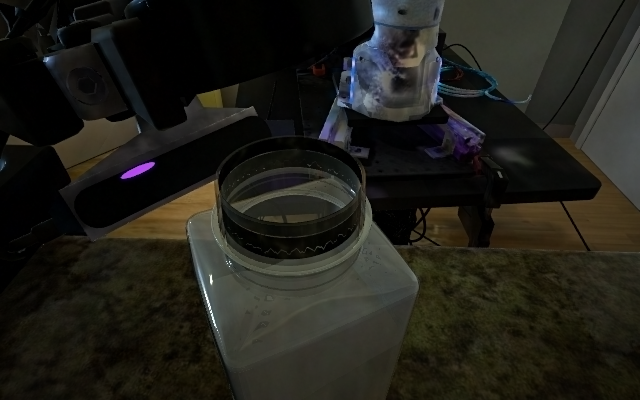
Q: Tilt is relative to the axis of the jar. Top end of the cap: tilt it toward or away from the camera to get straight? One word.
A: toward
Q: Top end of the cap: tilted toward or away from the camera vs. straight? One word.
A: away
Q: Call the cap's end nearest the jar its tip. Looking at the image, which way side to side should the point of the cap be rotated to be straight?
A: Left
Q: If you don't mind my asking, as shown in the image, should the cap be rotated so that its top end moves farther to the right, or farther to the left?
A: Its top end should move 16.5° farther to the right.
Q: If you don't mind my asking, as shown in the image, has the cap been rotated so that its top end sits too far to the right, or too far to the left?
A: Its top end sits 16.5° too far to the left.
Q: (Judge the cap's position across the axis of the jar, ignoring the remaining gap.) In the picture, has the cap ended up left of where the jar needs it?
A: Yes
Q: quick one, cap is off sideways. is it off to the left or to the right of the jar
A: to the left
